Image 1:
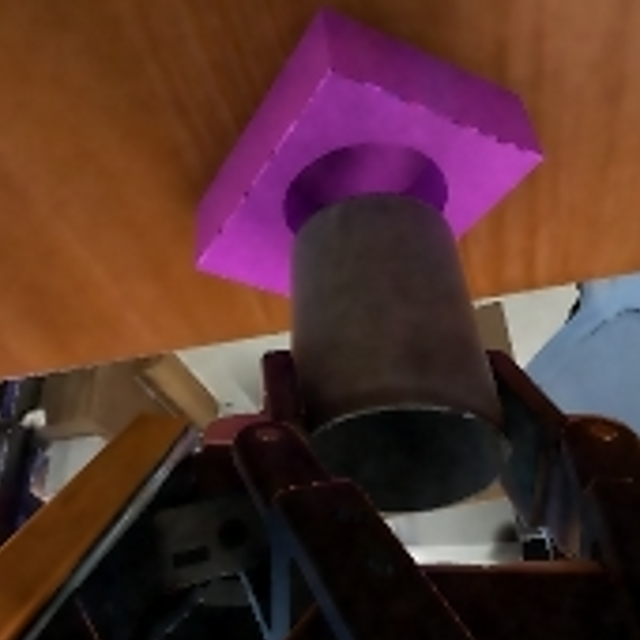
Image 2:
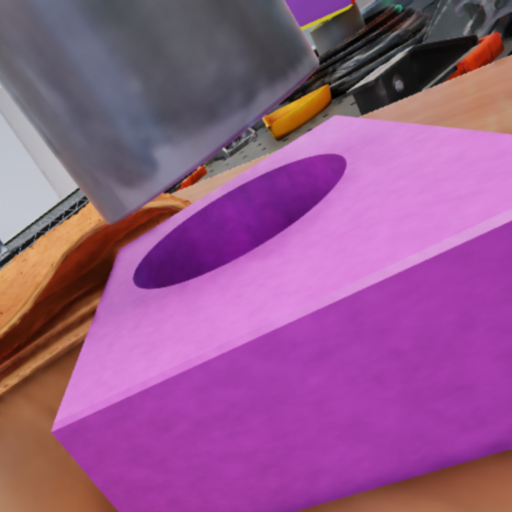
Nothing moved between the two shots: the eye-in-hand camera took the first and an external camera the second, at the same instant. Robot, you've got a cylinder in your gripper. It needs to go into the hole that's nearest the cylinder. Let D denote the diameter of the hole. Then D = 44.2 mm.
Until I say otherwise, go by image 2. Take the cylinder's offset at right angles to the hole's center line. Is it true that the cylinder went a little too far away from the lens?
No
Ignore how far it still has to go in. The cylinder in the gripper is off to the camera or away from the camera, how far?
To the camera, 3.3 mm.
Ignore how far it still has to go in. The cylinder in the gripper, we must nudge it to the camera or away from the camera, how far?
Away from the camera, 3.3 mm.
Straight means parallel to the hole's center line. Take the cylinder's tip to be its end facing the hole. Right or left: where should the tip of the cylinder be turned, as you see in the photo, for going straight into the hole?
left
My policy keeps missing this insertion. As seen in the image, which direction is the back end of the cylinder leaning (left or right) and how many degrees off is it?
Left, 4.0 degrees
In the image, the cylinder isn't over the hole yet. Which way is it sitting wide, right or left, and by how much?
Right, 2.4 mm
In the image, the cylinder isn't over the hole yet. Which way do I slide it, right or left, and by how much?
Left, 2.4 mm
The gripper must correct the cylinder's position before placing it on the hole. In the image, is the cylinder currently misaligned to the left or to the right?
To the right
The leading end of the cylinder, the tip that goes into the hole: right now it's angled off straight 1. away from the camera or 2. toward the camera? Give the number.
2
